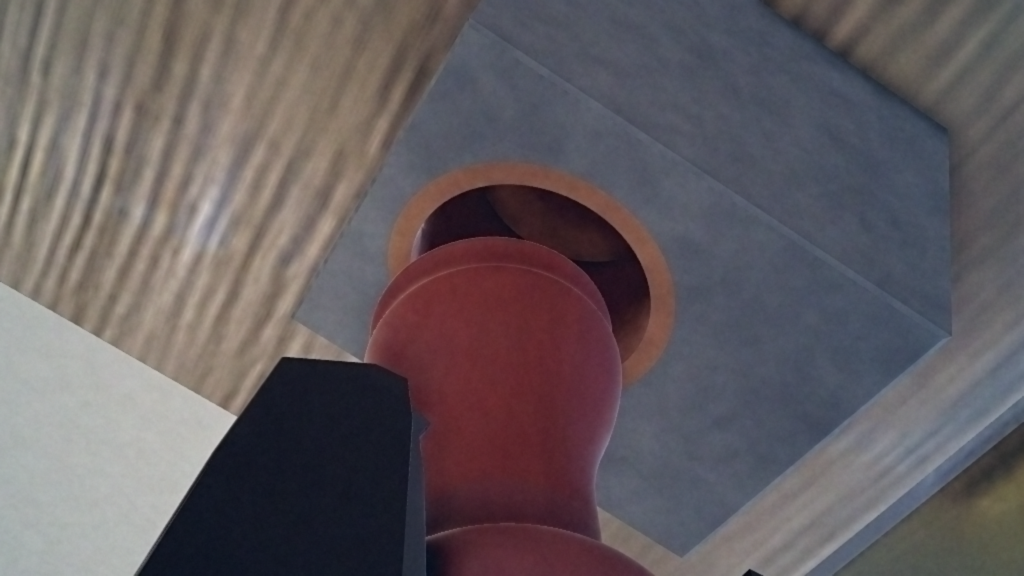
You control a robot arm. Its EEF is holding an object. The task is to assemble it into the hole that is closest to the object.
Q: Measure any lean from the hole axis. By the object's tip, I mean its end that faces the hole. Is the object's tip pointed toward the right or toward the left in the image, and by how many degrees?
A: Toward the left, 15°
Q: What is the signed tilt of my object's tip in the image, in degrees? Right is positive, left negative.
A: -15°
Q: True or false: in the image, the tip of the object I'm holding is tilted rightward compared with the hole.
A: False
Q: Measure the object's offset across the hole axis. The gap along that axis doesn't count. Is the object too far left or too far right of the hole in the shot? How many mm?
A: Left, 2 mm
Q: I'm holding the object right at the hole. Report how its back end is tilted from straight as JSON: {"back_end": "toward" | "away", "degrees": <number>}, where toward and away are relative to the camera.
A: {"back_end": "toward", "degrees": 11}
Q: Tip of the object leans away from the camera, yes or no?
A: Yes
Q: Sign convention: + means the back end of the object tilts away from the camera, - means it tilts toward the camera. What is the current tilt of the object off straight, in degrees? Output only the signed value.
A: -11
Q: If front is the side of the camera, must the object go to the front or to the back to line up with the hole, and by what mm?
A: To the back, 3 mm.
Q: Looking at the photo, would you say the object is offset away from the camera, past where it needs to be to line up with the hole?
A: No
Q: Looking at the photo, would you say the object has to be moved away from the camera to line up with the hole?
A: Yes
